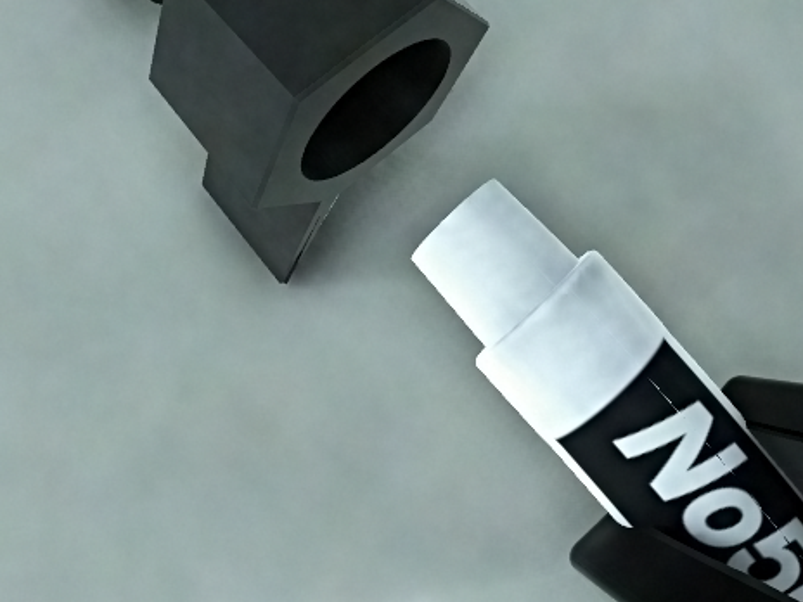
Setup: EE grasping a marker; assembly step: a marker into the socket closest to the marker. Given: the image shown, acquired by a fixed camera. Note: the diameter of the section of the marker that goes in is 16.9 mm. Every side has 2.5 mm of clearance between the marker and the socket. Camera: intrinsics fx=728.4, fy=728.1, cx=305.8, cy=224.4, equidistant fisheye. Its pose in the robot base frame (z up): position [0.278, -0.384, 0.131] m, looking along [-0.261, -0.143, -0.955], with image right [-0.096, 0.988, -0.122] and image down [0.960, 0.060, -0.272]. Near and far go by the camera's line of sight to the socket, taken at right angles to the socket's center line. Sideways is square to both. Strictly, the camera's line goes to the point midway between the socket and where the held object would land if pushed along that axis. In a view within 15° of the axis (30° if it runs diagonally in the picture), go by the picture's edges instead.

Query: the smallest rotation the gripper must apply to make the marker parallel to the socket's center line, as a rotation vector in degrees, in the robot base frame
[2, -2, -2]
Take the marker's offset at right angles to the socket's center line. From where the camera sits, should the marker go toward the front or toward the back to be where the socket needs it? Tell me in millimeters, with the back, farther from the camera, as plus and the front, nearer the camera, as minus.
+2 mm
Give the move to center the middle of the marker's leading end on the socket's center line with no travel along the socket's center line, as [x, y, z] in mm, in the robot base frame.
[-1.6, 1.6, -1.6]
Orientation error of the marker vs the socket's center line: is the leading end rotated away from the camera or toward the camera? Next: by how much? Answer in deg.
toward, 3°
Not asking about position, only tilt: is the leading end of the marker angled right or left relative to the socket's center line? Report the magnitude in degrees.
left, 2°
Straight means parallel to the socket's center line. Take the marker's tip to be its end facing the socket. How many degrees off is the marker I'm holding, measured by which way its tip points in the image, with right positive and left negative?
-2°
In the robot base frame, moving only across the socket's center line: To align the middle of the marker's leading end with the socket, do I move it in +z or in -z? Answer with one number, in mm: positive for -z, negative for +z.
2
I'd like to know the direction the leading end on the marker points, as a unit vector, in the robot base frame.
[-0.69, -0.72, 0.04]
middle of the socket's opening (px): [378, 112]
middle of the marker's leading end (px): [453, 219]
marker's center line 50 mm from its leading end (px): [753, 556]
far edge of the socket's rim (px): [397, 134]
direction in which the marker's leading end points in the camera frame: [-0.65, -0.72, 0.24]
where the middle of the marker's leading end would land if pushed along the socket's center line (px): [362, 118]
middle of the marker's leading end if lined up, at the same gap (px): [468, 210]
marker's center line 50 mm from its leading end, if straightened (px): [749, 574]
